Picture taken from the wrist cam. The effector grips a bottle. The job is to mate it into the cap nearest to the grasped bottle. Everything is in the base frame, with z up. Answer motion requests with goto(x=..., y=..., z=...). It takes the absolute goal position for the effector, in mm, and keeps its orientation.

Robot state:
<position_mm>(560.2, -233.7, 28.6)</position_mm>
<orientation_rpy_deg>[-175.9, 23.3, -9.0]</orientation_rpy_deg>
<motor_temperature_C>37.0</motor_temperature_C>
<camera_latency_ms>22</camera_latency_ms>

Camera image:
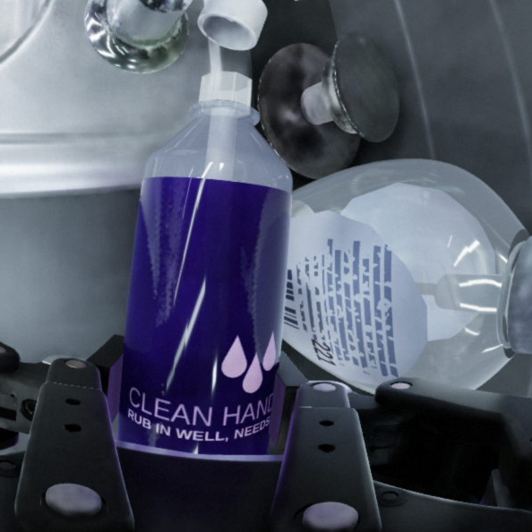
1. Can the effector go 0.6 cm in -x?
goto(x=554.2, y=-233.7, z=28.6)
